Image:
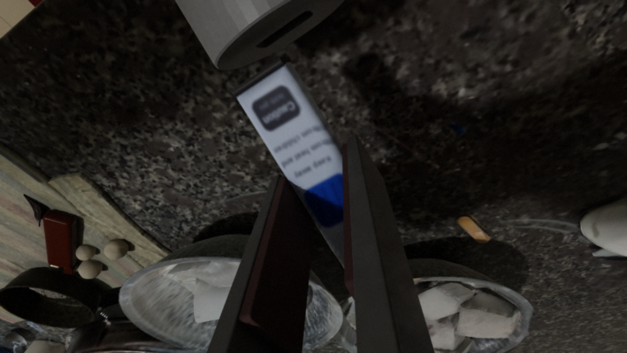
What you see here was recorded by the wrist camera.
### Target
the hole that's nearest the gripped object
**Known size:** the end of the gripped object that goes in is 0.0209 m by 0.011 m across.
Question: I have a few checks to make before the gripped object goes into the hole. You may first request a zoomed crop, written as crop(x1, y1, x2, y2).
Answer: crop(40, 0, 390, 350)
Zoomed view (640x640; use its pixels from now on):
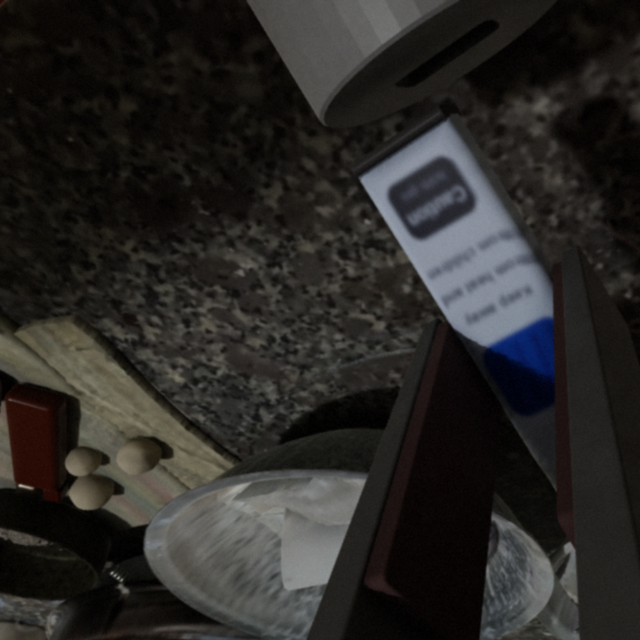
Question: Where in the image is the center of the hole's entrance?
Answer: [447, 55]
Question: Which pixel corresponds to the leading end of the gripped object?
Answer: [402, 134]
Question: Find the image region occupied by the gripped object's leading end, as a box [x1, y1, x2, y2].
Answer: [346, 103, 456, 167]
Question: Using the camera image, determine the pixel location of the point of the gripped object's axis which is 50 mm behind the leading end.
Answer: [540, 367]
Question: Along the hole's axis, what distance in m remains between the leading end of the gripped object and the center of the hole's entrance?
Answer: 0.0097 m
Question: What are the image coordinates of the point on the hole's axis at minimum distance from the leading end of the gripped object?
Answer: [473, 103]
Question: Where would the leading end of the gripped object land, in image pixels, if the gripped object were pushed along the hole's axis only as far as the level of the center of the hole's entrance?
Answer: [372, 82]
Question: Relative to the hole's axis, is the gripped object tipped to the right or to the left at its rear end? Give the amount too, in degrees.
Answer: Right, 1 degree
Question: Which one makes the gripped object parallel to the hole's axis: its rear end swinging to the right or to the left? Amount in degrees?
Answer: Left, 1 degree
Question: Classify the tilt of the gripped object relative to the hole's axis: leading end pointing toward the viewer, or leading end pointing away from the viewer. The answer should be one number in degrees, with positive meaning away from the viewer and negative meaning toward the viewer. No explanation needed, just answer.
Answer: -1
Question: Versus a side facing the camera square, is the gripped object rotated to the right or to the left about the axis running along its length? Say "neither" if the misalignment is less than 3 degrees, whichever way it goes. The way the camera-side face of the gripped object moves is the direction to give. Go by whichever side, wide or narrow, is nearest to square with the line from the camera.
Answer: Left
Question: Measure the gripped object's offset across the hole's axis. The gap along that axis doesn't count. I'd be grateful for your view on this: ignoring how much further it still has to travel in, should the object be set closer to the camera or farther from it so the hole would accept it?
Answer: farther
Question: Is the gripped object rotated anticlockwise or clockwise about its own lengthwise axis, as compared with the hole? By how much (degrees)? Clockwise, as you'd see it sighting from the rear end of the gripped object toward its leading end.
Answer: 0 degrees
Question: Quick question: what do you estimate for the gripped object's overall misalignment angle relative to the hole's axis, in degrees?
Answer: 1 degree
